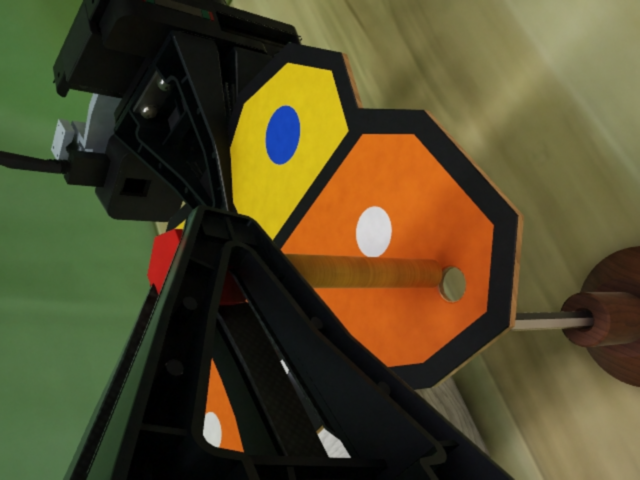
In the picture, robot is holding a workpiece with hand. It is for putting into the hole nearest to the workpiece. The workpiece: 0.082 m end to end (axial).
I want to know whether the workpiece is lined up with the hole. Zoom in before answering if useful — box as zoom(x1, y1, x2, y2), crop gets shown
zoom(350, 200, 490, 340)
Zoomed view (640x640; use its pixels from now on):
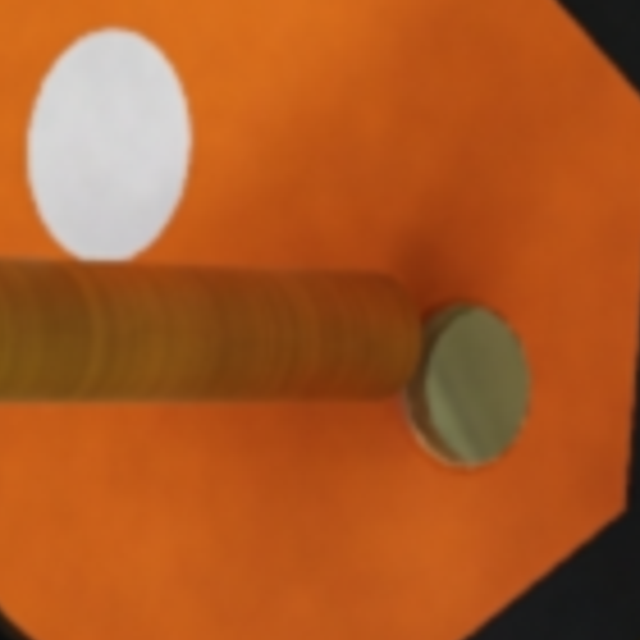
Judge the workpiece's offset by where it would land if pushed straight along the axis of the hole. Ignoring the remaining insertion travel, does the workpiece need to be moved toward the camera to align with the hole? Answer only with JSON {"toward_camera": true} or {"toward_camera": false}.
{"toward_camera": true}
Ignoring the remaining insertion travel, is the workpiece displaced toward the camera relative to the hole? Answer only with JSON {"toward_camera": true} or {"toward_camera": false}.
{"toward_camera": false}
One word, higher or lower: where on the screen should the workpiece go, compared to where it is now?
lower
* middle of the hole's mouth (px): [460, 386]
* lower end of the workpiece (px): [386, 336]
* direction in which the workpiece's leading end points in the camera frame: [0.77, 0.04, 0.64]
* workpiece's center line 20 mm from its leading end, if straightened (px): [151, 332]
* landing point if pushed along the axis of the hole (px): [412, 337]
